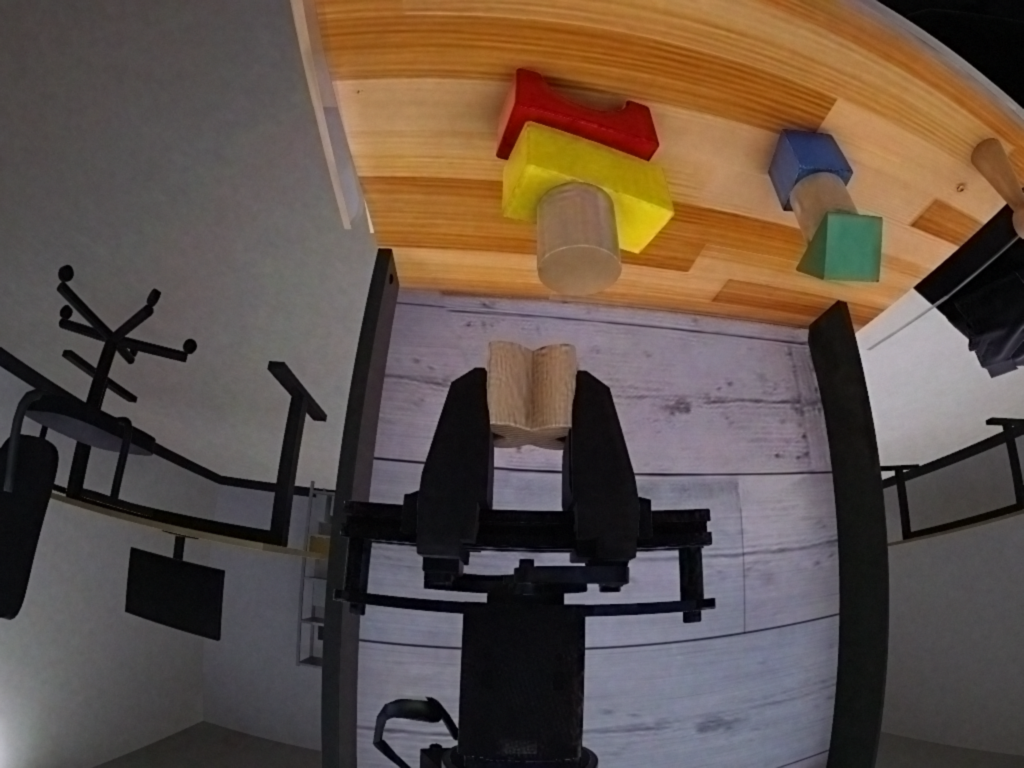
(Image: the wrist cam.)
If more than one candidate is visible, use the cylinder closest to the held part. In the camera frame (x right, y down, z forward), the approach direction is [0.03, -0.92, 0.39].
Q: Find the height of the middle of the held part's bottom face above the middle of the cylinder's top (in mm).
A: 32.0 mm

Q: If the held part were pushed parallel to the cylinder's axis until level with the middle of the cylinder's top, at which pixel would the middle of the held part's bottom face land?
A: [532, 275]

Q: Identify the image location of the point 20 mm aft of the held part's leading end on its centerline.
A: [529, 423]

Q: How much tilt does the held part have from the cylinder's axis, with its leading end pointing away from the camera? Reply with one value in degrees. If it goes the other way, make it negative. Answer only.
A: 0

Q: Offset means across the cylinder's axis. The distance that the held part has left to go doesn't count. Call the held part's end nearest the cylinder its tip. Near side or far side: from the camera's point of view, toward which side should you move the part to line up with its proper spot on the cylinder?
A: Near side

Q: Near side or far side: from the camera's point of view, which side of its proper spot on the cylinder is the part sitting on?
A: Far side

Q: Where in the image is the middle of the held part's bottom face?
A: [531, 360]

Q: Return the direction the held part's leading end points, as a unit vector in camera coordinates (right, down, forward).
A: [0.04, -0.92, 0.38]

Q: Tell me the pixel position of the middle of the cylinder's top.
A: [579, 272]

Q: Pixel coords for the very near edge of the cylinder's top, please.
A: [580, 245]

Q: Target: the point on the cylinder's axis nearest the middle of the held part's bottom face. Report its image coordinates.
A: [583, 358]
